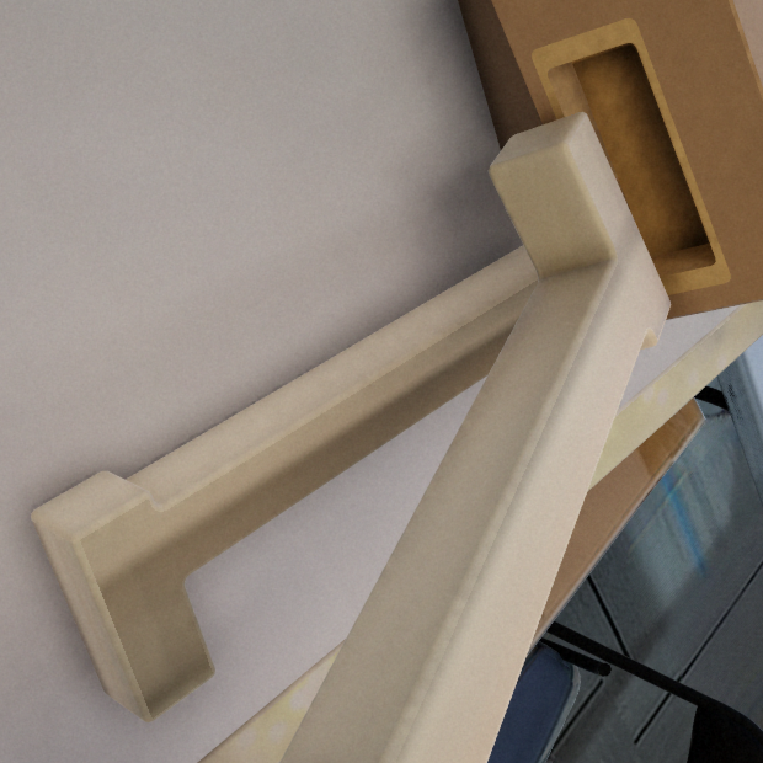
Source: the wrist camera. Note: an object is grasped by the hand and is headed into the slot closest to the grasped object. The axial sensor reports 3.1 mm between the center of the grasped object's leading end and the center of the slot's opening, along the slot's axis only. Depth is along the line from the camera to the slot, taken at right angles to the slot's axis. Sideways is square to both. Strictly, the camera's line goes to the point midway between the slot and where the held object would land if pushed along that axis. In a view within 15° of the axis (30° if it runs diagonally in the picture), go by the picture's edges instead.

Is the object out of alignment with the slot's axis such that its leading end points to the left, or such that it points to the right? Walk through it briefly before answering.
Leading end at (593, 221)
50 mm back along its center line: (522, 362)
If it were straight, that would be at (490, 352)
The difference has a component of 30.7 px to the right
At about 6.35 px/mm, that's 30.7 / 6.35 = 4.8 mm
Its rear end leans asin(4.8 / 50) = 6° that way, so its leading end points to the left
Final answer: left
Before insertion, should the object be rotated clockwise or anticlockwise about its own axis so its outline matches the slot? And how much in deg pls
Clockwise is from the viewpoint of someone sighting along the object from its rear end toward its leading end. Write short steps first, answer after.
Across its leading end, its midline runs from (547, 121) to (636, 314)
Matched to the slot, that would run from (549, 120) to (634, 314)
So it's rolled about 1° anticlockwise
Final answer: 1° clockwise
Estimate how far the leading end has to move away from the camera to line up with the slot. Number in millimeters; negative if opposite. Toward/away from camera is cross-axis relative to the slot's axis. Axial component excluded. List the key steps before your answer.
Leading end at (593, 221), slot at (632, 168)
Gap along the axis ≈ 3.1 mm
Pushed straight in, it lands at (598, 214)
Its miss has a component of 57.0 px further from the camera
Scale that way ≈ 4.64 px/mm
Offset = 57.0 / 4.64 = 12.3 mm
Final answer: -12.3
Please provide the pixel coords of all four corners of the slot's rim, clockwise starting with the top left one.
(545, 70), (633, 41), (717, 264), (632, 283)
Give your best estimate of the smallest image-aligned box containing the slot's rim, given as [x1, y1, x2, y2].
[545, 41, 717, 283]
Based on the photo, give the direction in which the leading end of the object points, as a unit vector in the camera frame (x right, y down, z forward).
[0.25, -0.53, 0.81]
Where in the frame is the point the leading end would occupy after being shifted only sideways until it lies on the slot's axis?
(627, 175)
